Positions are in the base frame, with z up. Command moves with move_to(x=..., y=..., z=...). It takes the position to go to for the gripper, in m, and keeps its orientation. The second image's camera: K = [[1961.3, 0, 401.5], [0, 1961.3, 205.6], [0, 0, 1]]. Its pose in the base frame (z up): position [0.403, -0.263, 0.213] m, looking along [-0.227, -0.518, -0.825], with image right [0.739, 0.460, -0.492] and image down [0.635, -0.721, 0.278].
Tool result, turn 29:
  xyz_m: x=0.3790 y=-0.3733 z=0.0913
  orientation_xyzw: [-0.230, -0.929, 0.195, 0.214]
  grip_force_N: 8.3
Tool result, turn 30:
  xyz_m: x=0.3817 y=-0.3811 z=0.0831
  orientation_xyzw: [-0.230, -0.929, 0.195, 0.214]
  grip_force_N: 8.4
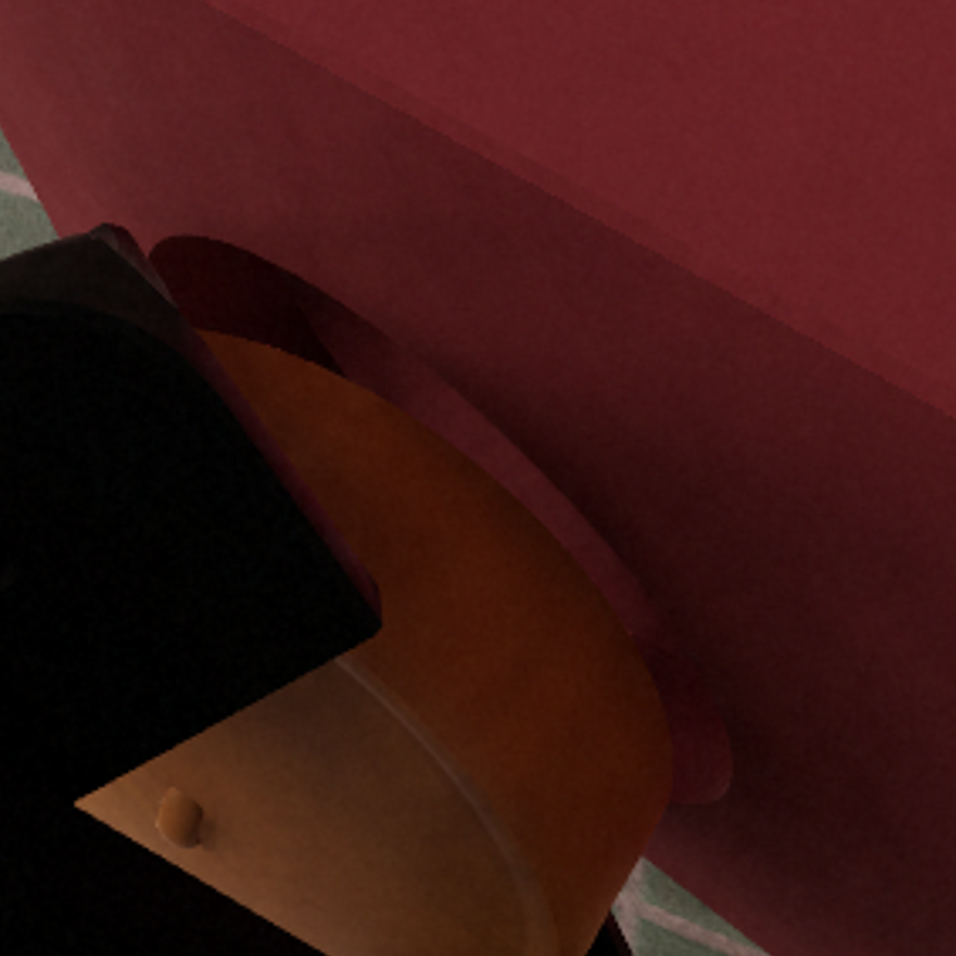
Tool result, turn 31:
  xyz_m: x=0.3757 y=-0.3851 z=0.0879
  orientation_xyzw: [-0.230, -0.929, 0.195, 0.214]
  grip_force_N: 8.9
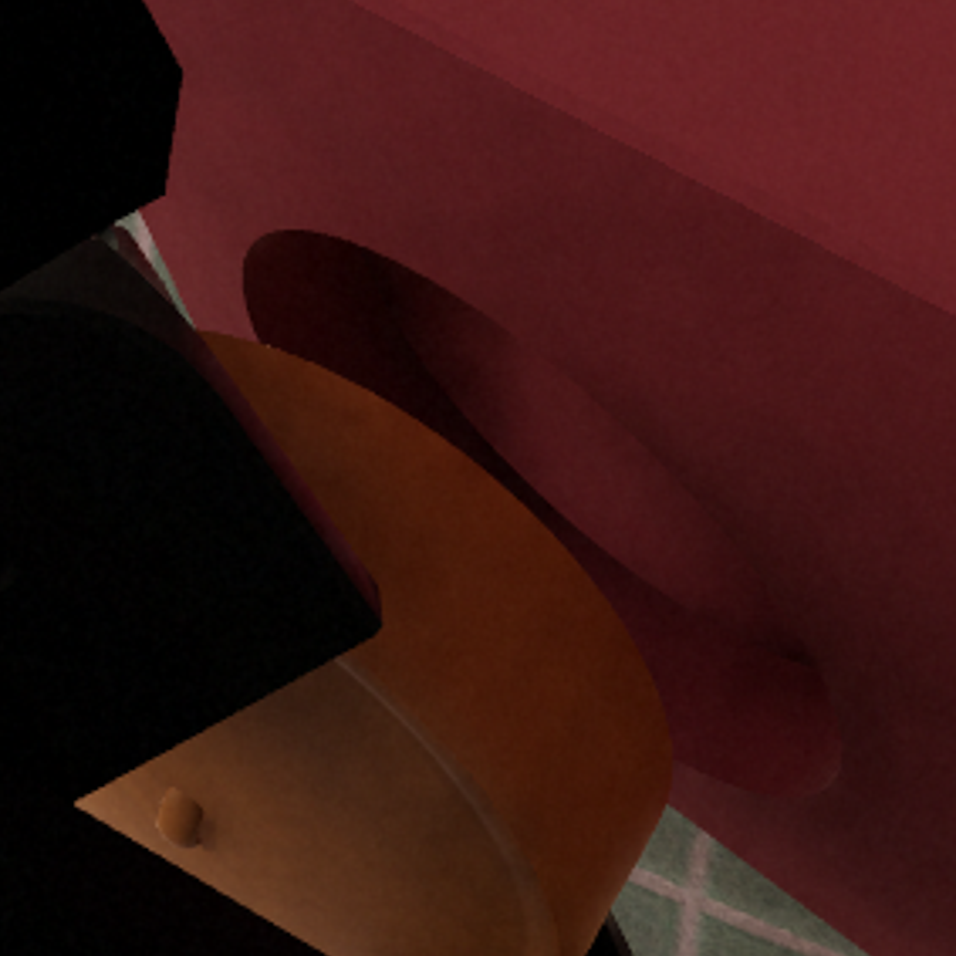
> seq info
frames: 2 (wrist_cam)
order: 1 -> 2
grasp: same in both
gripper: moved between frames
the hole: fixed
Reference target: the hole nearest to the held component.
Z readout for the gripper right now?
0.0879 m
